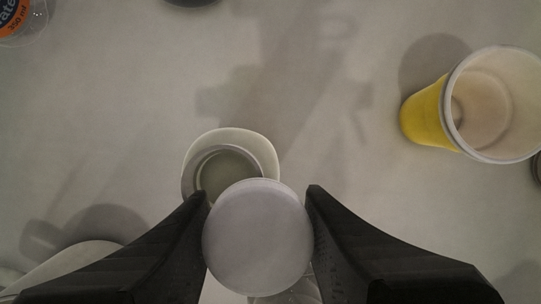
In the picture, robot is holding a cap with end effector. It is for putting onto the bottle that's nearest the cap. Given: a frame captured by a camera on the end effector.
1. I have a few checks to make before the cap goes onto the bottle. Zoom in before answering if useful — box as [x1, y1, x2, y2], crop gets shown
[150, 64, 390, 304]
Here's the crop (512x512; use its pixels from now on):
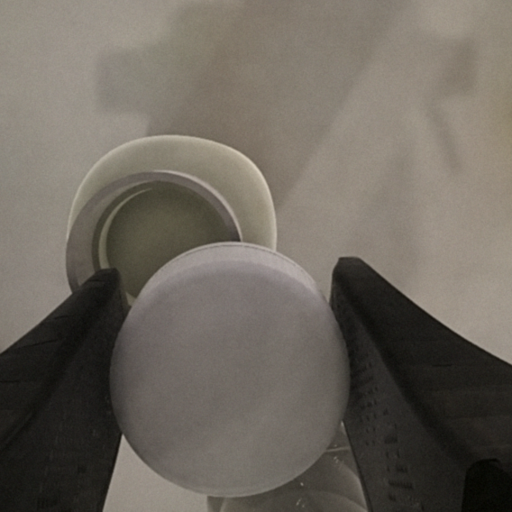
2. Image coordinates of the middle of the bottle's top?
(154, 259)
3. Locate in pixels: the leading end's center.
(231, 346)
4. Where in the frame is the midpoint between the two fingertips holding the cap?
(230, 308)
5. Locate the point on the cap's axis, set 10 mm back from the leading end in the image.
(231, 366)
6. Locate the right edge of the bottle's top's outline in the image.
(243, 259)
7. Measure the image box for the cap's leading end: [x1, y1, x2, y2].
[125, 242, 336, 448]
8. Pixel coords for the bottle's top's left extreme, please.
(64, 260)
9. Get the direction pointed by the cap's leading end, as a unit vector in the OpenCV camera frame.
[-0.03, -0.07, 1.00]
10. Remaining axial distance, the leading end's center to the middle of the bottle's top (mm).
Unclear when looking along the axis: roughly 0 to 8 mm. A look from the side would settle it.
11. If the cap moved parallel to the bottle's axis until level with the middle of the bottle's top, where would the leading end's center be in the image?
(231, 341)
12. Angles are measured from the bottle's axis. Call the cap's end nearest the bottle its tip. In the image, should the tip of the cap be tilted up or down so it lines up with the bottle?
down
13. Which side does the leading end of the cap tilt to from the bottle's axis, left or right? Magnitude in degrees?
right, 1 degree
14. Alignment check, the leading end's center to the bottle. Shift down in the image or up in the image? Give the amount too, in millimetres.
up, 16 mm
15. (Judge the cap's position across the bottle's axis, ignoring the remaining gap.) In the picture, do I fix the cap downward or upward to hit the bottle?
Fix it upward in the picture.
